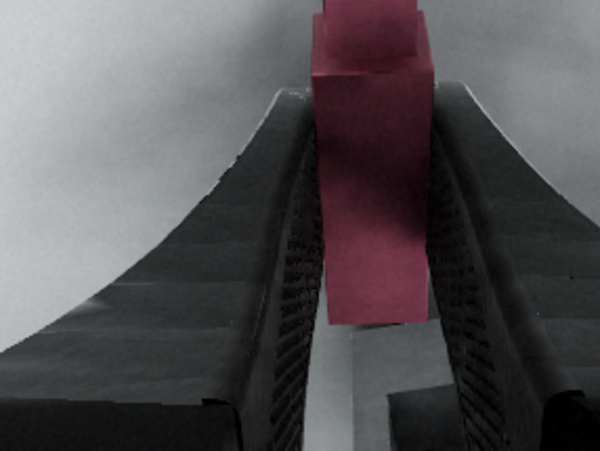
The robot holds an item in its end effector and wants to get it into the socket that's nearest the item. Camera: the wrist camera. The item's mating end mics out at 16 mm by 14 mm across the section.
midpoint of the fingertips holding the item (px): (372, 133)
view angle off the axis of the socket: 46°
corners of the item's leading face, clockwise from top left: (329, 253), (419, 250), (427, 323), (328, 326)
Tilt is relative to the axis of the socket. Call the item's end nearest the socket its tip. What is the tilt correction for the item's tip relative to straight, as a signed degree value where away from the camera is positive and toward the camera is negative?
-18°
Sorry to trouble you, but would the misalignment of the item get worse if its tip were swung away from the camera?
Yes
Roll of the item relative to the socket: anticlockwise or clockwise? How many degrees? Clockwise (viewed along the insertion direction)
clockwise, 2°
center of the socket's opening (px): (435, 419)
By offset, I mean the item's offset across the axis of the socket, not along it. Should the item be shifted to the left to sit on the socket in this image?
No
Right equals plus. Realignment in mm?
6.0 mm
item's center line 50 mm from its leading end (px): (370, 51)
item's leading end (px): (375, 286)
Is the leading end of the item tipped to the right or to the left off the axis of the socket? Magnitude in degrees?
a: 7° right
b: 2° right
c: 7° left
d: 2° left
c
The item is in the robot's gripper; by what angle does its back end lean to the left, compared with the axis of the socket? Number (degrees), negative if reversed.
-7
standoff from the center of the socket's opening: 27.5 mm
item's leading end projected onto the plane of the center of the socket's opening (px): (401, 422)
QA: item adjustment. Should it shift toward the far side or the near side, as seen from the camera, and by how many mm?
Near side, 0.8 mm
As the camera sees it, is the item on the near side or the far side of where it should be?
the far side
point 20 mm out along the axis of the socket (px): (418, 321)
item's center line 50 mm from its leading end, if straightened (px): (322, 8)
